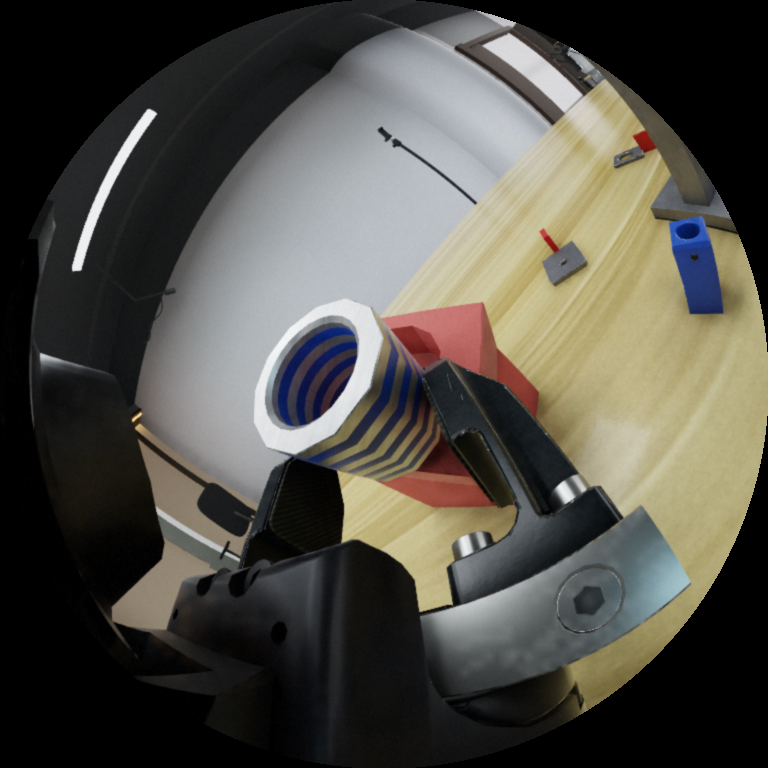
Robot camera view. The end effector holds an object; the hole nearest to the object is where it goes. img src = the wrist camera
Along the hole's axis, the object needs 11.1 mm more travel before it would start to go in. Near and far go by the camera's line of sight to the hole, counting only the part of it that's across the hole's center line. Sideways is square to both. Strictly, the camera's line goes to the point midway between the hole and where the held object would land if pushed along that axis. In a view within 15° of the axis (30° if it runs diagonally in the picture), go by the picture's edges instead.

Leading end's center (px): (385, 421)
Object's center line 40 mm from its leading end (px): (315, 374)
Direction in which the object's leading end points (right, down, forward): [0.49, 0.43, 0.76]
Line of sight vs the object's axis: 35°
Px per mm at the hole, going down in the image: 2.1
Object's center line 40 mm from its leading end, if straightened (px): (315, 374)
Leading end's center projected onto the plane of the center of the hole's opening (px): (398, 429)
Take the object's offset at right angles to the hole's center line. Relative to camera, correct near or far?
Far
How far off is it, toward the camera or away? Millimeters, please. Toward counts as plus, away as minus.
+25.9 mm
